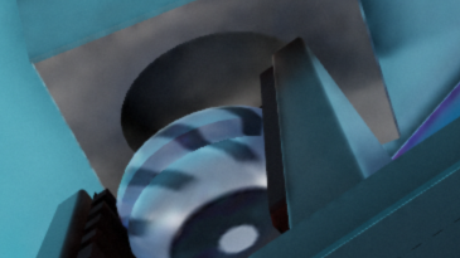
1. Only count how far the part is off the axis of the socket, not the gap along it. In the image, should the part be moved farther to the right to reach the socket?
Yes

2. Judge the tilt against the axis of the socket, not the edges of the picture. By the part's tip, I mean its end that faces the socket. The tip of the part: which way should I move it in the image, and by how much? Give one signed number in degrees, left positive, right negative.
-5°

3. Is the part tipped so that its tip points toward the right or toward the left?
Its tip points toward the left.
